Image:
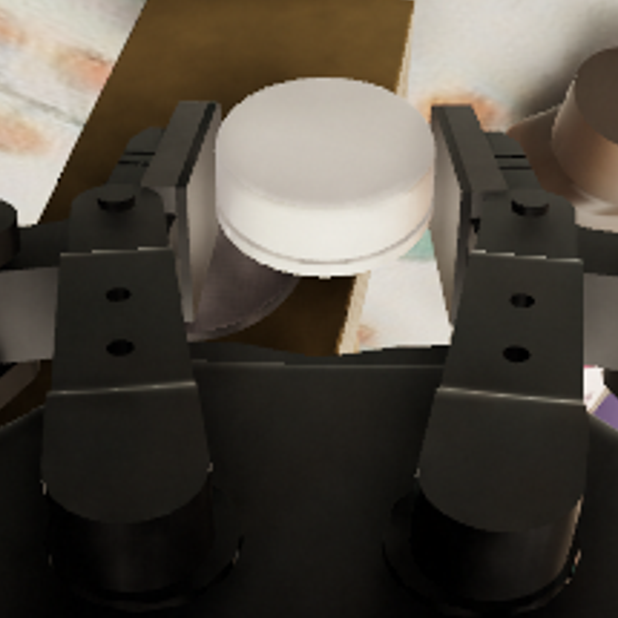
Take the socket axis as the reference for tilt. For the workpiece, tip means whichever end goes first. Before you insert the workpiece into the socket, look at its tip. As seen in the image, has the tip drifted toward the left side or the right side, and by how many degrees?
The left side, 3 degrees
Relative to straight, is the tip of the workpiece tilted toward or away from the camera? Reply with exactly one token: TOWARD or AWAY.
TOWARD
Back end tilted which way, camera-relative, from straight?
Away from the camera.
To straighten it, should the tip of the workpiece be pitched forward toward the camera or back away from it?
The tip should be pitched back away from the camera.
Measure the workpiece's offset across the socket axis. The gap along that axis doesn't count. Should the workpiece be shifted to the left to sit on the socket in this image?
Yes
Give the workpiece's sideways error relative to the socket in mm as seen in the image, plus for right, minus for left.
+23.8 mm
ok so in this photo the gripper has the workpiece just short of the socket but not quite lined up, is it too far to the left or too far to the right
too far to the right
